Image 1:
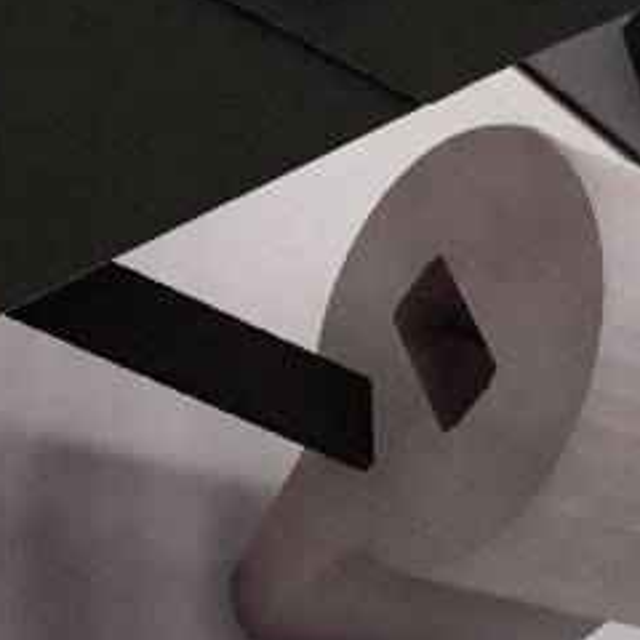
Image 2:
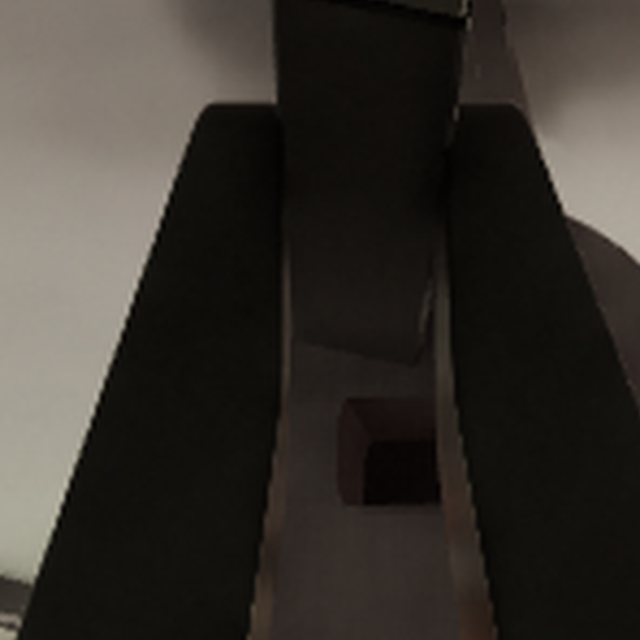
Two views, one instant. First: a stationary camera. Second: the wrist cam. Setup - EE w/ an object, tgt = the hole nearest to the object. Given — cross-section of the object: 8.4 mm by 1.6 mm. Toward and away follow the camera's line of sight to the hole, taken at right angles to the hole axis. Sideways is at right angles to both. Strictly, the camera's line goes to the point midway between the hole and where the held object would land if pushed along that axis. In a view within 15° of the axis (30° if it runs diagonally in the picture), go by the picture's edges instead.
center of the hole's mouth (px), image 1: (442, 341)
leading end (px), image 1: (369, 425)
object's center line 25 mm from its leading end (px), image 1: (79, 295)
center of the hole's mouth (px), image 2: (444, 448)
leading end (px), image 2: (356, 343)
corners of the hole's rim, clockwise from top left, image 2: (338, 398), (552, 391), (553, 500), (336, 506)
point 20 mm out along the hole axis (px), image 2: (400, 361)
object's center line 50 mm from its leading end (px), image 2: (369, 73)
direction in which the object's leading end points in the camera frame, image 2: [-0.07, 0.30, 0.95]
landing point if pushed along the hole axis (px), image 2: (368, 365)
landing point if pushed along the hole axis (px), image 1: (421, 439)
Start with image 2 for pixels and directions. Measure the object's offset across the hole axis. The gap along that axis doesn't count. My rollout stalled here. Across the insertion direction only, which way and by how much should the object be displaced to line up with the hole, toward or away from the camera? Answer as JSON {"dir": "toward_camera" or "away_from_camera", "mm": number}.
{"dir": "toward_camera", "mm": 7.5}
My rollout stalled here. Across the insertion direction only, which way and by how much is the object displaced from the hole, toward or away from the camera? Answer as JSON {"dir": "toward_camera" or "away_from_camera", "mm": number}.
{"dir": "away_from_camera", "mm": 7.5}
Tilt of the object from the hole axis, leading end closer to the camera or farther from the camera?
farther
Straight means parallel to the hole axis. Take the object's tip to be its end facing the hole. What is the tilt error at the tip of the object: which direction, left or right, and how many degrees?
Left, 7.4°
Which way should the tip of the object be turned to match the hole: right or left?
Right
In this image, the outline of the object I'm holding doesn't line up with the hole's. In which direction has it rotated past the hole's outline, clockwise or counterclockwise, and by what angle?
Clockwise, 11.7°.
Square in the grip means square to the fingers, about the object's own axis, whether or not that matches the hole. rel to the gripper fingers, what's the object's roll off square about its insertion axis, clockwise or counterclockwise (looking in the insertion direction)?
clockwise
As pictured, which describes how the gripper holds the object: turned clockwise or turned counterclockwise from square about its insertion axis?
It's held turned clockwise from square.
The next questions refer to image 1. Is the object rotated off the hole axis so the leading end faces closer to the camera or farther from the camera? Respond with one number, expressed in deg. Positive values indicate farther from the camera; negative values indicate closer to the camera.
-6.4
